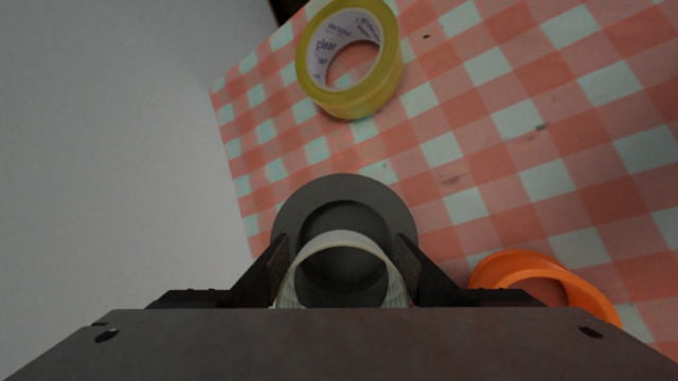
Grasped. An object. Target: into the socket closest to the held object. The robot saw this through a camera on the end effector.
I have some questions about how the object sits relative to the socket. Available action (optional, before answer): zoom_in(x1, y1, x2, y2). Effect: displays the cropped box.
zoom_in(190, 131, 440, 381)
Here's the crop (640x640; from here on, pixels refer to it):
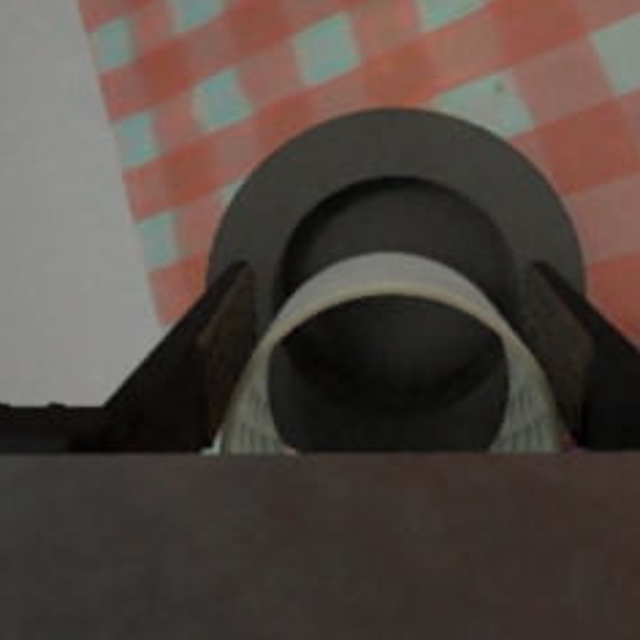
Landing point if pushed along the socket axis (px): [387, 358]
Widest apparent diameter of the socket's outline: 249 px
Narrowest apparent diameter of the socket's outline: 241 px
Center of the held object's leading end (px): [388, 382]
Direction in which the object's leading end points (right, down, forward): [-0.01, 0.02, 1.00]
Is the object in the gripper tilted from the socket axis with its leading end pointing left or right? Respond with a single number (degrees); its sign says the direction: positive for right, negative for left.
-1
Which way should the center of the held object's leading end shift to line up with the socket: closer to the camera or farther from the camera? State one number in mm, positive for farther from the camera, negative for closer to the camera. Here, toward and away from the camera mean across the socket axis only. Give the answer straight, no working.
-20
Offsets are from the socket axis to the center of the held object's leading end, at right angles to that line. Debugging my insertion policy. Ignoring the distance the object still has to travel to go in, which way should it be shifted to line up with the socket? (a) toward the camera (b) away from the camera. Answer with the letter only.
a
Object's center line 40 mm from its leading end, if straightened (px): [391, 464]
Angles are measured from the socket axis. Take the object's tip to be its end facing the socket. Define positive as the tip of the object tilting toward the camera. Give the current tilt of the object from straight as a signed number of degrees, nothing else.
-6
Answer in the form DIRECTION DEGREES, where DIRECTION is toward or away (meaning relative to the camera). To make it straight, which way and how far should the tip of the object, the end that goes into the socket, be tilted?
toward 6
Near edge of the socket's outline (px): [389, 176]
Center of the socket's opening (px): [396, 299]
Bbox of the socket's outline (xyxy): [271, 175, 520, 418]
